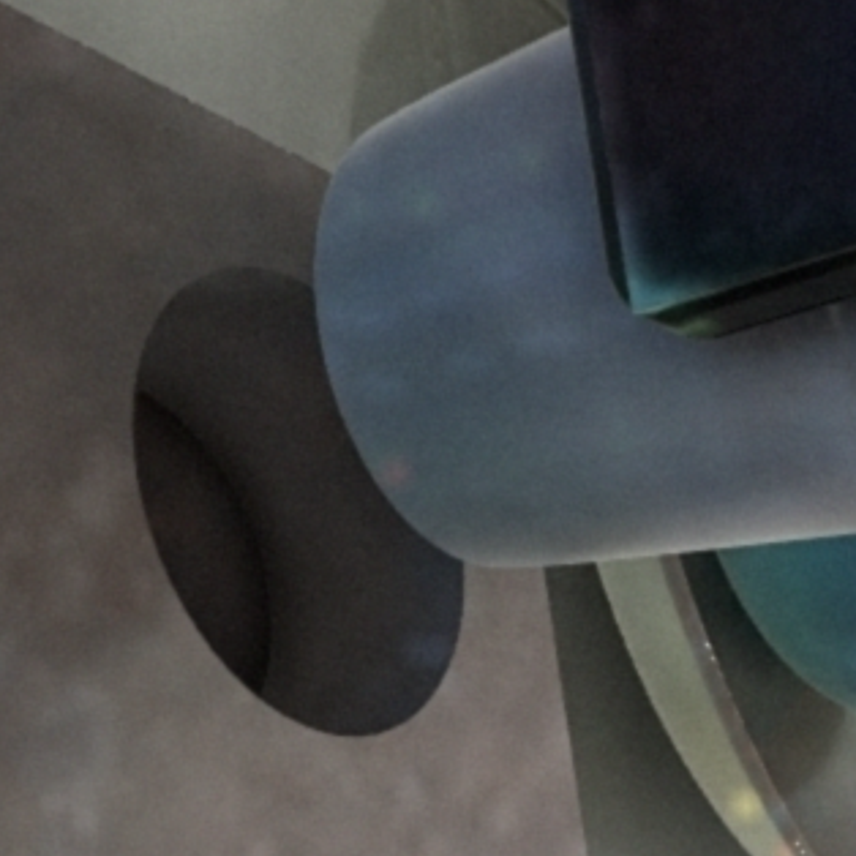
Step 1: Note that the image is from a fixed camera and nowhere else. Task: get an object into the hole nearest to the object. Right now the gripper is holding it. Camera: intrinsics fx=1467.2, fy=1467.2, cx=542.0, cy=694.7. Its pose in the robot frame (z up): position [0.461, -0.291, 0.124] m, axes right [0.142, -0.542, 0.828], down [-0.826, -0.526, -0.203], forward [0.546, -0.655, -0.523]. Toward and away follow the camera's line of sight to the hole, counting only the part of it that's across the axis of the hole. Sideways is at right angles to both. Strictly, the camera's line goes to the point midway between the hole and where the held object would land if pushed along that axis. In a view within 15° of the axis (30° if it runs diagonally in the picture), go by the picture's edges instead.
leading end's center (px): (455, 350)
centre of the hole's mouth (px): (320, 501)
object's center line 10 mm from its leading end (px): (555, 321)
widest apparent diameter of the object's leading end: 458 px
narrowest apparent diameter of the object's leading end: 248 px
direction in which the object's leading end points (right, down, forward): [-0.83, 0.10, 0.54]
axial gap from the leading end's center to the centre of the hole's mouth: 14.1 mm
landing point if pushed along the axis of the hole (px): (329, 401)
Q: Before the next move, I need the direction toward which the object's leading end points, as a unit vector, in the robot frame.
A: [0.10, 0.05, -0.99]
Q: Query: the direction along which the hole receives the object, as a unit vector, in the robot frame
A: [0.00, 0.00, -1.00]
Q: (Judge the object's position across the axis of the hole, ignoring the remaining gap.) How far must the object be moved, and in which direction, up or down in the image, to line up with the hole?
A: 7.7 mm down
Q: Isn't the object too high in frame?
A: Yes
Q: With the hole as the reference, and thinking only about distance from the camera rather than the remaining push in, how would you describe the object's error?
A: Further from the camera than the target
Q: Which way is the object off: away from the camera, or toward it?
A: away
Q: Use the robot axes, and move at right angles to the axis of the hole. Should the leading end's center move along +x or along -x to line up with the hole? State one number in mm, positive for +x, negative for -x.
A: -9.9
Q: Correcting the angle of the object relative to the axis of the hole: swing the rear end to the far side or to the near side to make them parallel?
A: far side
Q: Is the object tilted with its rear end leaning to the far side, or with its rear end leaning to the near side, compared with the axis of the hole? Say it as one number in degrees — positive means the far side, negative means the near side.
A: -3
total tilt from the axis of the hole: 6°
